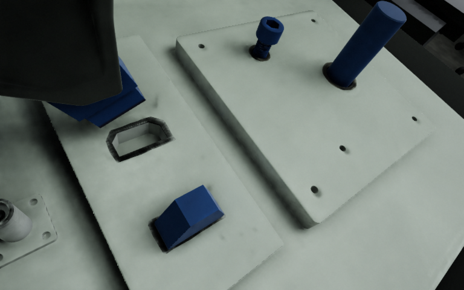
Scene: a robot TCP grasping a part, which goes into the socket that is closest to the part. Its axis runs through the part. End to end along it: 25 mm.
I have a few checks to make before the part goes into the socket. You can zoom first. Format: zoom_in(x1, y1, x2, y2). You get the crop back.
zoom_in(0, 30, 180, 210)
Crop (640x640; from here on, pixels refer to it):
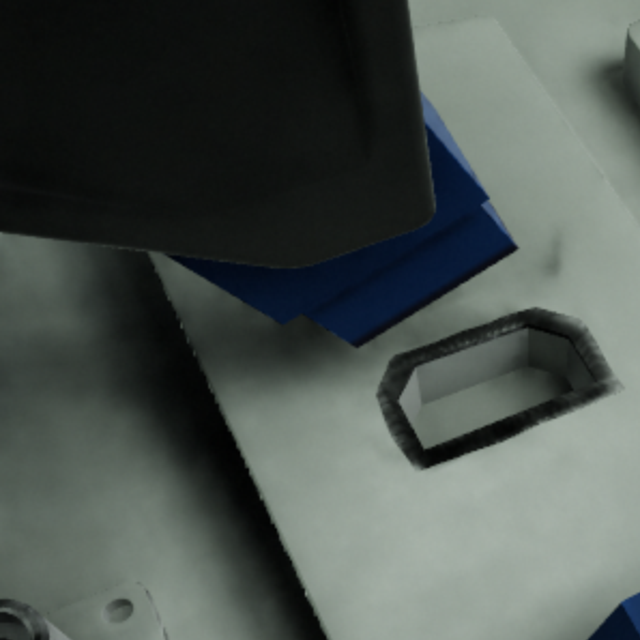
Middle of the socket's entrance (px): (493, 377)
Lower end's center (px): (419, 264)
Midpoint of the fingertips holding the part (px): (325, 184)
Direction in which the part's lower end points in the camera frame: [0.09, 0.29, 0.95]
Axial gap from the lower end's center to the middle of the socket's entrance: 11 mm
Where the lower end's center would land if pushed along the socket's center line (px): (427, 326)
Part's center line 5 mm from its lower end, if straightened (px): (414, 230)
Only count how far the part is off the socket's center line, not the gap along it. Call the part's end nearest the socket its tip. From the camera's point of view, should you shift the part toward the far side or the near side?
The near side
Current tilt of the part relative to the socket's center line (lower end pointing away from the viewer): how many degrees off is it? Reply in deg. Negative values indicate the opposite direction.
10
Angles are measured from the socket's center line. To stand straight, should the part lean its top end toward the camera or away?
away
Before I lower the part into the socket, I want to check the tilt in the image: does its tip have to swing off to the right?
No
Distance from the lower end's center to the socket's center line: 9 mm
